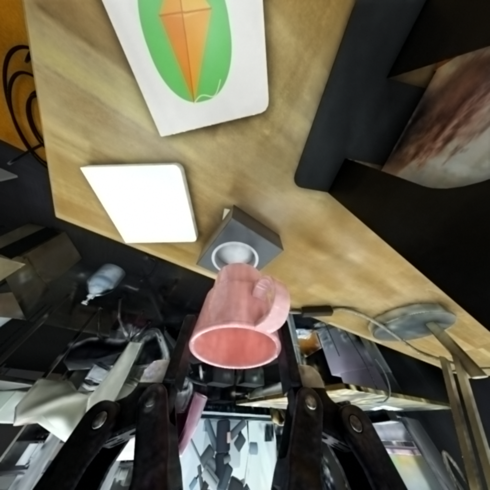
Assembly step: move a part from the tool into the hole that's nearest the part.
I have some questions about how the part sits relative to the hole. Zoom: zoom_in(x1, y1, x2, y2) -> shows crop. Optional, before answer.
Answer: zoom_in(130, 190, 330, 390)
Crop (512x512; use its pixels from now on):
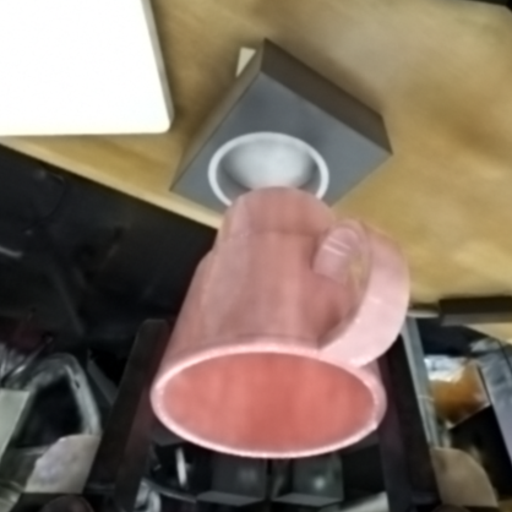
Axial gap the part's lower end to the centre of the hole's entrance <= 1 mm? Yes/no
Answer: no
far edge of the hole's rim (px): (266,214)
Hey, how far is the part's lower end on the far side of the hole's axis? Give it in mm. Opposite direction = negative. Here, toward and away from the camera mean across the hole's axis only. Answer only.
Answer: -6.7
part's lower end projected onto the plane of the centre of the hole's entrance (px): (282,170)
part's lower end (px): (279,229)
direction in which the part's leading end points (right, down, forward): [0.01, -0.54, 0.84]
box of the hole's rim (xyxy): [215, 138, 321, 214]
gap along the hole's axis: 34.9 mm
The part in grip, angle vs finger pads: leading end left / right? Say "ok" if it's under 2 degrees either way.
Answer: ok
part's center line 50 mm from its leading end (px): (272,352)
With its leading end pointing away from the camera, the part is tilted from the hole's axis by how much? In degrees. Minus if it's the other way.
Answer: 6
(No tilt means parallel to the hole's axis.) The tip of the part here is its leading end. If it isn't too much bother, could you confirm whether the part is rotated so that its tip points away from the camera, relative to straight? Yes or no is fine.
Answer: Yes
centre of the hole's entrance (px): (268,179)
